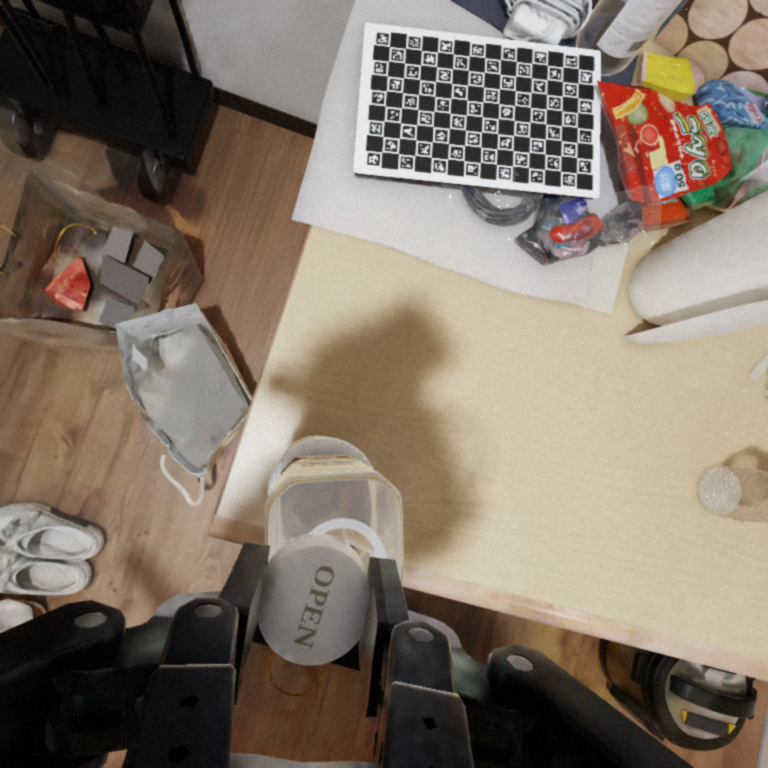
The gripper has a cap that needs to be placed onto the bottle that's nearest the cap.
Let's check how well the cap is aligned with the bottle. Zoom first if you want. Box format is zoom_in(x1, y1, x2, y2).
zoom_in(190, 420, 430, 660)
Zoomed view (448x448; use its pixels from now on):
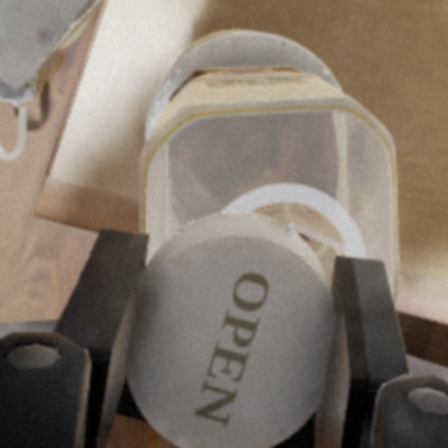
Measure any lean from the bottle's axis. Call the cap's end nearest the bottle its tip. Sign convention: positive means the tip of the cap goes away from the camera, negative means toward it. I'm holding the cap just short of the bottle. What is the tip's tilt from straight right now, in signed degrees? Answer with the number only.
4
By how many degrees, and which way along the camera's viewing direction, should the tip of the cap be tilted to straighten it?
4° toward the camera
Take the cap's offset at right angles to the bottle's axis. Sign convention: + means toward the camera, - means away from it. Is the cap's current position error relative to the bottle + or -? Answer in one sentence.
The error is +.
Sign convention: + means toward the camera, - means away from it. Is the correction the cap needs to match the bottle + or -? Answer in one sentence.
The correction is -.
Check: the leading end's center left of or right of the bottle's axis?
Left
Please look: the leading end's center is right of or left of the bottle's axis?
Left
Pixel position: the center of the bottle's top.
(289, 299)
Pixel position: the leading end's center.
(232, 311)
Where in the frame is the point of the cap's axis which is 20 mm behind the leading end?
(232, 346)
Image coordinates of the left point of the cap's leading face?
(132, 333)
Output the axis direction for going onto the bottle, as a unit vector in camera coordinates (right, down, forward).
[-0.15, 0.09, 0.98]
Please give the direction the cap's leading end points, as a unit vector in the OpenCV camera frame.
[-0.13, 0.15, 0.98]
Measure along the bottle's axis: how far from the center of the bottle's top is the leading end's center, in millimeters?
11.5 mm
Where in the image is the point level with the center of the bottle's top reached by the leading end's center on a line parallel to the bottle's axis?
(231, 291)
